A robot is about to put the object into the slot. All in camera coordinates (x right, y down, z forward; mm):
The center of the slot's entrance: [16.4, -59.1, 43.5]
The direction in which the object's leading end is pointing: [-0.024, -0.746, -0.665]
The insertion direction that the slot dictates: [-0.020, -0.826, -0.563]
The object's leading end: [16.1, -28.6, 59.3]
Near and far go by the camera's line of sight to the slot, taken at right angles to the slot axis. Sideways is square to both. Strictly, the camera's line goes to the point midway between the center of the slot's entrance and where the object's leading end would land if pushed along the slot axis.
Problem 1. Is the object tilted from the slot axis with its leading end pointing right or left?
Right
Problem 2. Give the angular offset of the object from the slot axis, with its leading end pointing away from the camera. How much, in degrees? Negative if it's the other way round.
-7
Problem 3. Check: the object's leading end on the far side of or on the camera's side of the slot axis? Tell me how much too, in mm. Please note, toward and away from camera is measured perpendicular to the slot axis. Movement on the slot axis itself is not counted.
4.2 mm to the camera's side
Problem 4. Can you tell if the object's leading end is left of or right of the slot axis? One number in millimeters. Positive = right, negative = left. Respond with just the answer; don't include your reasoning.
-0.1
